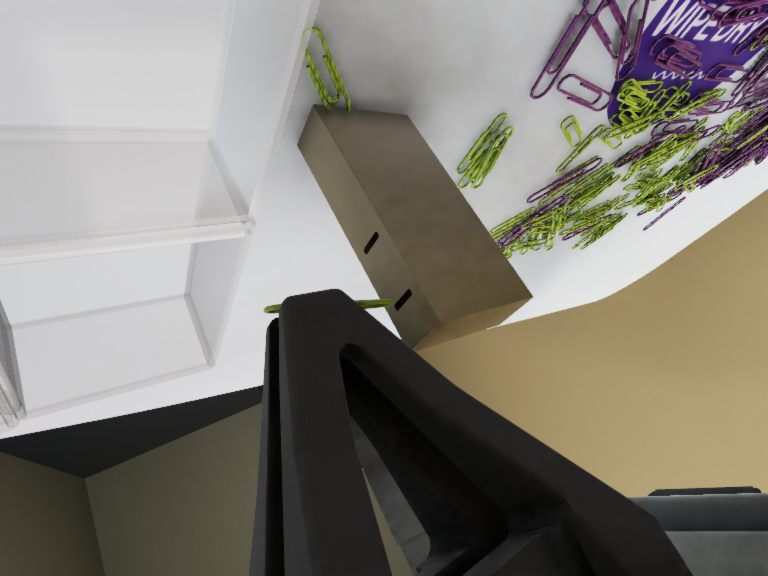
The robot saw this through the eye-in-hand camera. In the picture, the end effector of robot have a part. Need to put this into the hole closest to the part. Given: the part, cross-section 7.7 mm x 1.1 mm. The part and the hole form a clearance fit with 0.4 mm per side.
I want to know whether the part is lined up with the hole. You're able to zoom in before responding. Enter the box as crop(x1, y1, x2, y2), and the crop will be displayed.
crop(340, 250, 440, 350)
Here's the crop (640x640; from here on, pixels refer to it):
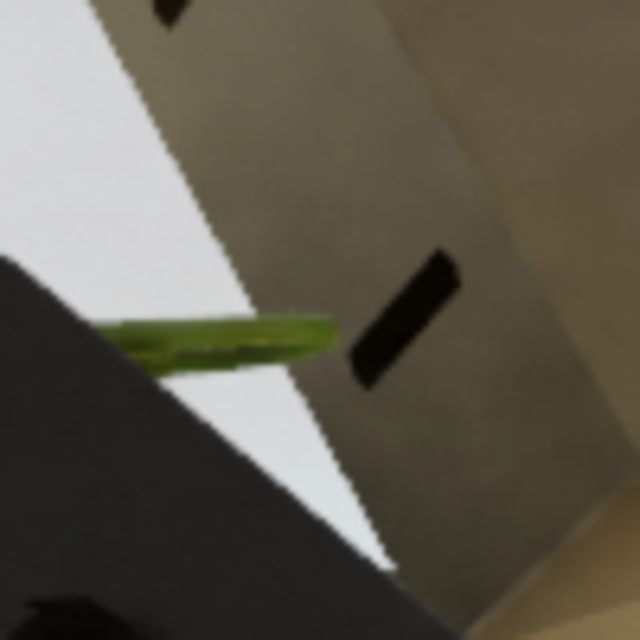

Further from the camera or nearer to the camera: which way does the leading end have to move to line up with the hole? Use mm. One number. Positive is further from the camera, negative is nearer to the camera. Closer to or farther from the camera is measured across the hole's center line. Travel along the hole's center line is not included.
0.2

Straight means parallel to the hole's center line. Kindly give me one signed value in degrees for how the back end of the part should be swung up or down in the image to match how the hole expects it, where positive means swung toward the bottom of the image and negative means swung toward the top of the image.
+8°

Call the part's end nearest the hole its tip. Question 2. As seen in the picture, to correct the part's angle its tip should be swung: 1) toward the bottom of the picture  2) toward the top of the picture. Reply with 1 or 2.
2

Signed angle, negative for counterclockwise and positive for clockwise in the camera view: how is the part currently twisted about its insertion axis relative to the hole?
22°

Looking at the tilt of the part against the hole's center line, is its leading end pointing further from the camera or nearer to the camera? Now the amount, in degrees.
Nearer, 3°

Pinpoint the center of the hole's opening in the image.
(402, 320)

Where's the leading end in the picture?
(323, 339)

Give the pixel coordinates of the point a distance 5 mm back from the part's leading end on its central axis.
(216, 345)

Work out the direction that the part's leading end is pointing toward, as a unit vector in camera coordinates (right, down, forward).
[0.82, -0.02, 0.57]

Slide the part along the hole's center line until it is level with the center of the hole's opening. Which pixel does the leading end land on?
(406, 321)
